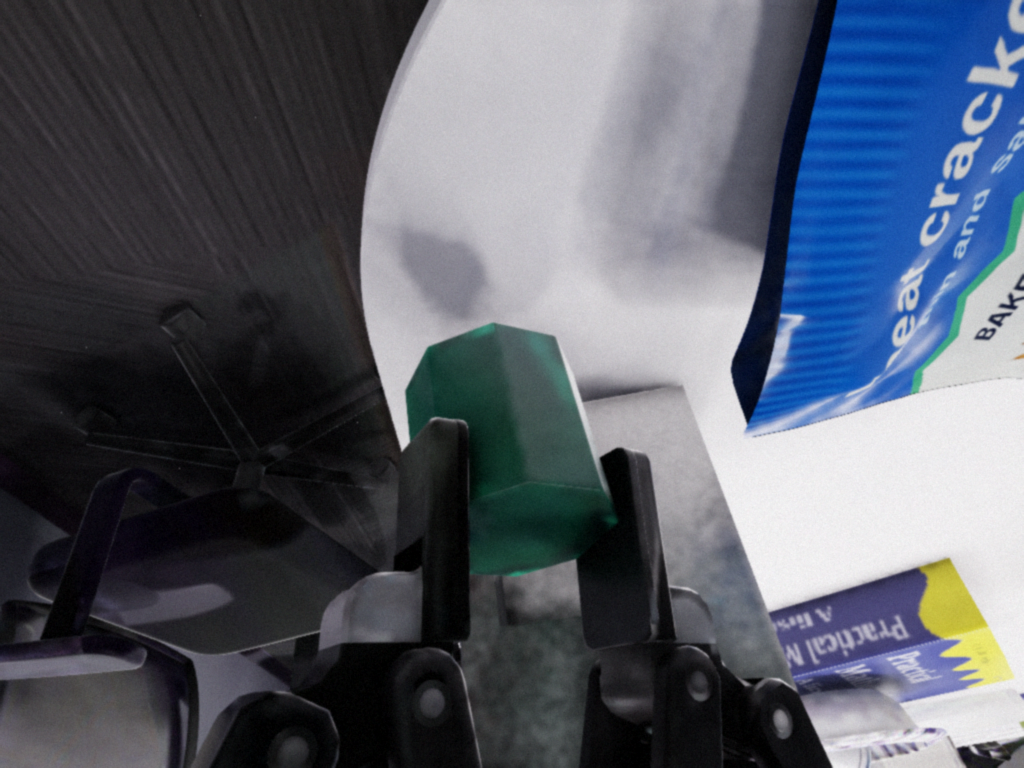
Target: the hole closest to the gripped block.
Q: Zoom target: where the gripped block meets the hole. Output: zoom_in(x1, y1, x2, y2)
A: zoom_in(330, 370, 700, 740)
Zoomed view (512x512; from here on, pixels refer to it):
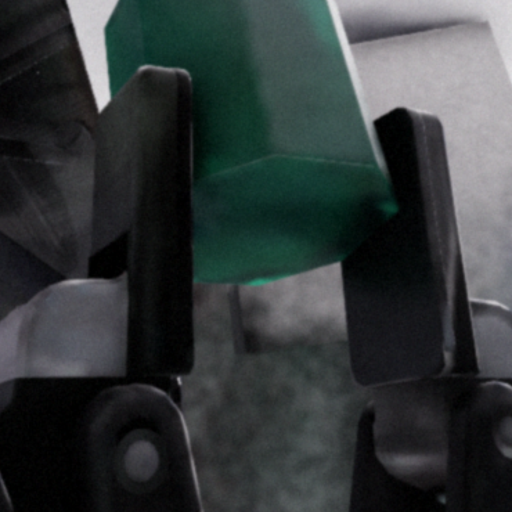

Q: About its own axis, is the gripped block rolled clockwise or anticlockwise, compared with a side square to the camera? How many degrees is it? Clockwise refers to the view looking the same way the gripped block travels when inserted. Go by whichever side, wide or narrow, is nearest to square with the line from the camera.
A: 21 deg clockwise

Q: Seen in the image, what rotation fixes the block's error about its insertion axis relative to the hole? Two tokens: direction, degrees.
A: clockwise 3

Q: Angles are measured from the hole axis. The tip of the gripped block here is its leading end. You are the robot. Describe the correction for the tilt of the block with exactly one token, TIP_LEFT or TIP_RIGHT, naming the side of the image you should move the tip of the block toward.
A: TIP_LEFT

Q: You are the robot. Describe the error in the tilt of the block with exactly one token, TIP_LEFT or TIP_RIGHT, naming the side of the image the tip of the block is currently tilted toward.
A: TIP_RIGHT

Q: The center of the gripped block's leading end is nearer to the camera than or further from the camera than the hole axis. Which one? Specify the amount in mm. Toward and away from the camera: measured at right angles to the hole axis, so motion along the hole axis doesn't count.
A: 1 mm nearer

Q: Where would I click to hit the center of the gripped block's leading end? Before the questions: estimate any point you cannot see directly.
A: (278, 164)

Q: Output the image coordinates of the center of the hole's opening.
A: (319, 234)

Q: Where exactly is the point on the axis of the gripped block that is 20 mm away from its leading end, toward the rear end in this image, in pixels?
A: (239, 110)

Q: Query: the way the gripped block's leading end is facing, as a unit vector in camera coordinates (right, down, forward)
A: [0.33, 0.55, 0.77]

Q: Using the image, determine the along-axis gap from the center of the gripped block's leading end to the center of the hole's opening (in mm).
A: 35

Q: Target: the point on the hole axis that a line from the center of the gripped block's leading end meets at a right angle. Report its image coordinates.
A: (305, 152)

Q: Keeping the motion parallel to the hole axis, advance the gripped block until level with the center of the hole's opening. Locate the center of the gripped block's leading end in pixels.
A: (296, 245)
